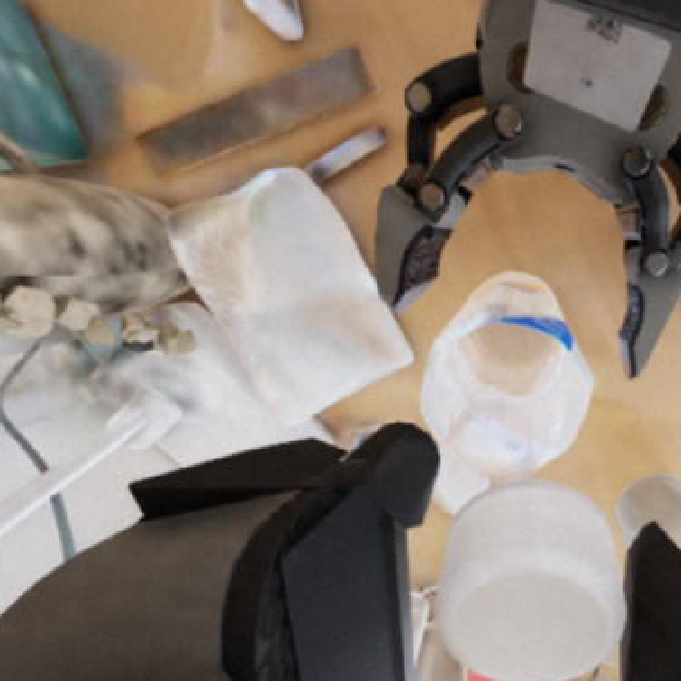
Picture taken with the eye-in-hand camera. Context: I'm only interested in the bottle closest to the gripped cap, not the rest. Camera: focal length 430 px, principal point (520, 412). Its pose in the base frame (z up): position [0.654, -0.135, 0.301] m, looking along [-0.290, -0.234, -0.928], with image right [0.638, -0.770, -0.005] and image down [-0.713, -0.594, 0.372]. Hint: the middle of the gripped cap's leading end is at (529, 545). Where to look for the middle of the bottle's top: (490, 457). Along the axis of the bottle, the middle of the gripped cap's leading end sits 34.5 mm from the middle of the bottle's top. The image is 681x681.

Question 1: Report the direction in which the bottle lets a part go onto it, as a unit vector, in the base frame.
[0.00, 0.00, -1.00]

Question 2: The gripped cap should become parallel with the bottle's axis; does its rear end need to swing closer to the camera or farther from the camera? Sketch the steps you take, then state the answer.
If it were straight, the gripped cap would be seen about 39° from end-on
It's seen about 43° from end-on
Its rear end leans 43 - 39 = 4° farther from the camera, so its leading end points closer to the camera
Answer: closer

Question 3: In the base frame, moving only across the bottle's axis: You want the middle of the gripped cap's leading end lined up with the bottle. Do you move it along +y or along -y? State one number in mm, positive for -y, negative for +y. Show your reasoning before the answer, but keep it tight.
Move right ≈ -9.7 mm, along [0.58, -0.81, 0.00]
Move farther from the camera ≈ 0.8 mm, along [-0.81, -0.58, 0.00]
y: -9.7 × -0.81 + 0.8 × -0.58 = 7.4 mm
Answer: -7.4

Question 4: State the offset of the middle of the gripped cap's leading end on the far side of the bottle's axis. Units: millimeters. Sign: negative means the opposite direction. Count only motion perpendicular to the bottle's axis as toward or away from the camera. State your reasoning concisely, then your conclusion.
Leading end at (529, 545), bottle at (490, 457)
Gap along the axis ≈ 34.5 mm
Pushed straight on, it lands at (527, 457)
Its miss has a component of 2.9 px closer to the camera
Scale that way ≈ 3.45 px/mm
Offset = 2.9 / 3.45 = 0.8 mm
Answer: -0.8

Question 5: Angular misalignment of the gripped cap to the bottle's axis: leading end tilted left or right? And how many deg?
0 deg

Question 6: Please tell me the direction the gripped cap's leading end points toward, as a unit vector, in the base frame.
[0.07, 0.04, -1.00]

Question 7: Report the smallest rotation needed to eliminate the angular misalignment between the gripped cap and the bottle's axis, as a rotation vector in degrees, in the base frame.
[-2, 4, 0]
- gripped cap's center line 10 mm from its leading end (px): (529, 589)
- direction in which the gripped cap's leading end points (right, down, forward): [0.02, -0.44, 0.90]
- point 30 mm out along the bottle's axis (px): (478, 530)
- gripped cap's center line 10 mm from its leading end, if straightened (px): (530, 586)
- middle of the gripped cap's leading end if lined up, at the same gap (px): (476, 546)
